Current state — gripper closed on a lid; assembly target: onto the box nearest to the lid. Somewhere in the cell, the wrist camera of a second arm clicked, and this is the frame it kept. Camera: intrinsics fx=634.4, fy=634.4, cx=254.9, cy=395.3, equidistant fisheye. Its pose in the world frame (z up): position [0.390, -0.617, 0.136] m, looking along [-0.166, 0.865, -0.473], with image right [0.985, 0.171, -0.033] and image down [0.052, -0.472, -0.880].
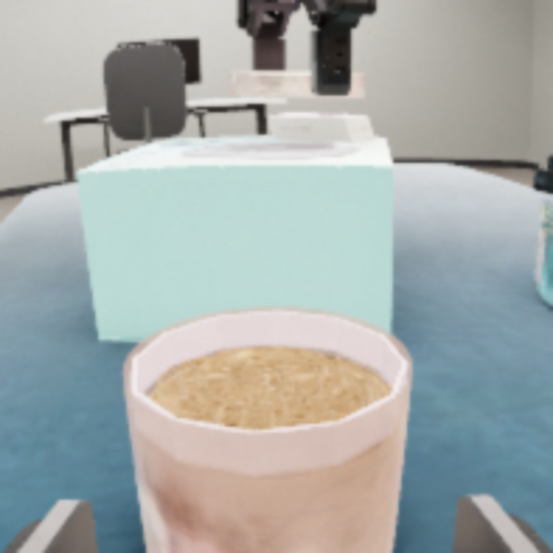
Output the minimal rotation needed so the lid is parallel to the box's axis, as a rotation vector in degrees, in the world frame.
[0, -2, 0]

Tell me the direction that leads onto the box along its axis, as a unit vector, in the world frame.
[0.00, 0.00, -1.00]

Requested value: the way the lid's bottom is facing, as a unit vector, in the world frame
[-0.03, 0.00, -1.00]

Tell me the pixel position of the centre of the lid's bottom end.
[296, 95]

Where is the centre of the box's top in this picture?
[254, 145]

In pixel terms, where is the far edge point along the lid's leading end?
[294, 94]

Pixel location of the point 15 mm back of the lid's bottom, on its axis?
[296, 72]

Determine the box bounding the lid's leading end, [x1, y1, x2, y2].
[229, 94, 364, 98]

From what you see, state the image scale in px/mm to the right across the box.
1.6

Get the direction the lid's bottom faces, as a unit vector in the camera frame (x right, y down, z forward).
[0.01, 0.88, 0.47]

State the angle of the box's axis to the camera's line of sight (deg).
84°

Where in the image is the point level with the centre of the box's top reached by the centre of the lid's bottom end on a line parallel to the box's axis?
[297, 143]

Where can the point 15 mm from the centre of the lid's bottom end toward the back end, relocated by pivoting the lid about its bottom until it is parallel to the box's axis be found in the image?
[296, 72]
